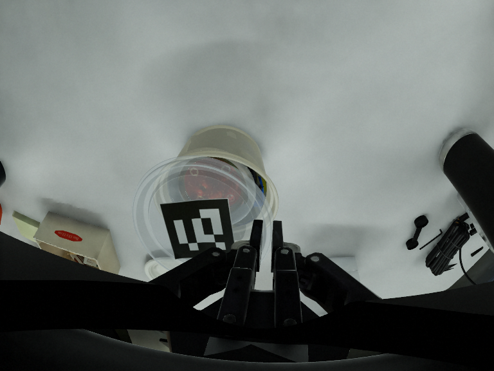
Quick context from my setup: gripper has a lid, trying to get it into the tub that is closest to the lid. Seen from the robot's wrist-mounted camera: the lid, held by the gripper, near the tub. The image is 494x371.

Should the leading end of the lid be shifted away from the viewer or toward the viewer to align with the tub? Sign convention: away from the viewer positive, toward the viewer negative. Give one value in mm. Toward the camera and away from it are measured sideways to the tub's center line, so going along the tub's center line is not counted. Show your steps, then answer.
Leading end at (200, 224), tub at (214, 206)
Gap along the axis ≈ 23.7 mm
Pushed straight in, it lands at (204, 203)
Its miss has a component of 1.4 px toward the viewer
Scale that way ≈ 0.76 px/mm
Offset = 1.4 / 0.76 = 1.8 mm
Final answer: 1.8
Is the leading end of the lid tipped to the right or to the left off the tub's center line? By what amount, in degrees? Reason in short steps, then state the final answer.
Leading end at (200, 224)
10 mm back along its center line: (197, 230)
If it were straight, that would be at (198, 233)
The difference has a component of 1.7 px to the left
At about 1.25 px/mm, that's 1.7 / 1.25 = 1.4 mm
Its back end leans asin(1.4 / 10) = 8° that way, so its leading end points to the right
Final answer: Right, 8 deg
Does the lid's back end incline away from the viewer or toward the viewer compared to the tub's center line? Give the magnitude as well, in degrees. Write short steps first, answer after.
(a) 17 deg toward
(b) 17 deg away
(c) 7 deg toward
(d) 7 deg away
If it were straight, the lid would be seen about 52° from end-on
It's seen about 35° from end-on
Its back end leans 52 - 35 = 17° toward the viewer, so its leading end points away from the viewer
Final answer: a
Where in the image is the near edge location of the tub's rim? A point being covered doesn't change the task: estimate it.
(224, 158)
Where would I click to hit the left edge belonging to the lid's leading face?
(143, 208)
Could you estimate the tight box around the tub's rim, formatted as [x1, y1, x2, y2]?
[155, 158, 274, 242]
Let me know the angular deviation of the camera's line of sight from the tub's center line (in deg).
47 deg
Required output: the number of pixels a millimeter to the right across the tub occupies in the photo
1.1
